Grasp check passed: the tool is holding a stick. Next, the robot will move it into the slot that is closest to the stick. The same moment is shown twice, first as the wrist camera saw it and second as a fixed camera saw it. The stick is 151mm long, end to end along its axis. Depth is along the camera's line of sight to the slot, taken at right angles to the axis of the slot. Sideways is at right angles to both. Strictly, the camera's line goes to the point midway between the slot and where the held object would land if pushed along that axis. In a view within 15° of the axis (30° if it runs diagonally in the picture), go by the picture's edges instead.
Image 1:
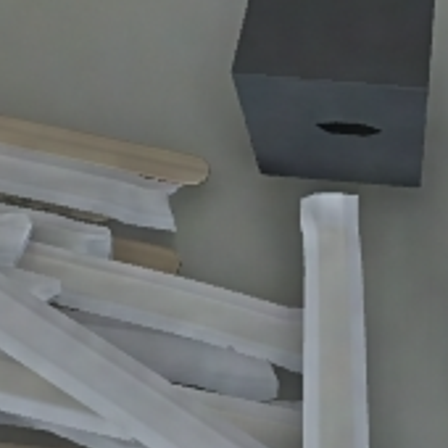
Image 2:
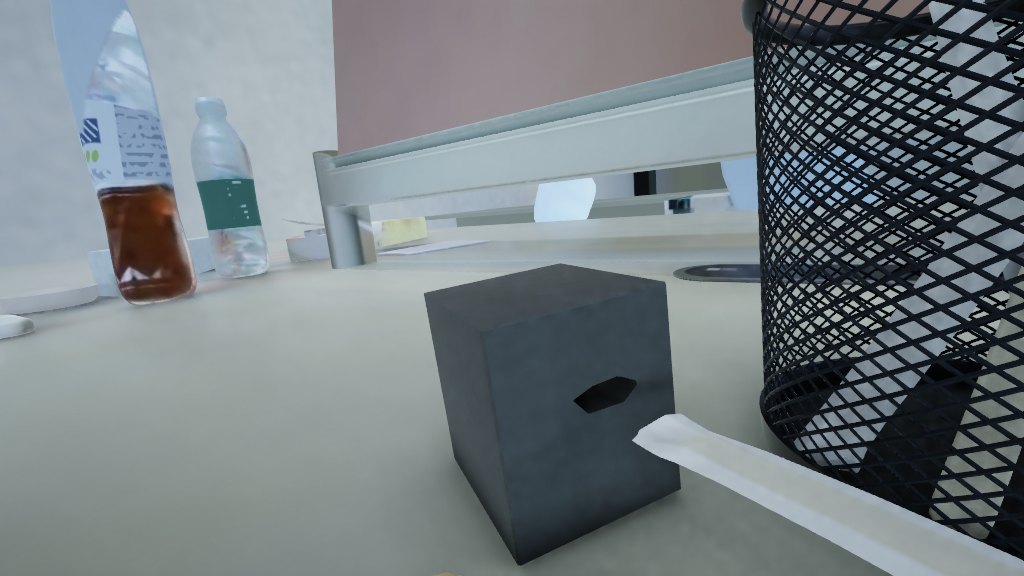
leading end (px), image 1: (329, 194)
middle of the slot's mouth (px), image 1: (347, 128)
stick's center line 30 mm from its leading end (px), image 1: (332, 367)
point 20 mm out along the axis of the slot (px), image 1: (334, 226)
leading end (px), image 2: (653, 427)
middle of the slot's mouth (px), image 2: (606, 393)
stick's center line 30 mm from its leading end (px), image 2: (915, 551)
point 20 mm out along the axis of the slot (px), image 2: (692, 444)
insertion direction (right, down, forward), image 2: [-0.40, -0.14, 0.91]
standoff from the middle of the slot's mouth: 14.2 mm
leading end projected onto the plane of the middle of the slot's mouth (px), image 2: (598, 393)
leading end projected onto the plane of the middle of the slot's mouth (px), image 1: (339, 126)

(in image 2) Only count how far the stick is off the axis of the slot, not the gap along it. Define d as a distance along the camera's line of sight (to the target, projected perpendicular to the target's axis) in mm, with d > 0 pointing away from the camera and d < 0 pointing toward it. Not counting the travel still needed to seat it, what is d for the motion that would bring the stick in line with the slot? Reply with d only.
1.6

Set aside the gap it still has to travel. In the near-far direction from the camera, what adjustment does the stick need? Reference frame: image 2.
Move it farther from the camera.

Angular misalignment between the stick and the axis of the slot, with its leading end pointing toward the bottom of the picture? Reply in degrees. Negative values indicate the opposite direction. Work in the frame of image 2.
5

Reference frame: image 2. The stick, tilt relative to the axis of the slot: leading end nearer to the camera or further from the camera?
nearer

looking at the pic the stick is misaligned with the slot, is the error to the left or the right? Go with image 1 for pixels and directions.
to the left

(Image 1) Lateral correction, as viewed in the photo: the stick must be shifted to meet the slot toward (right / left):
Right
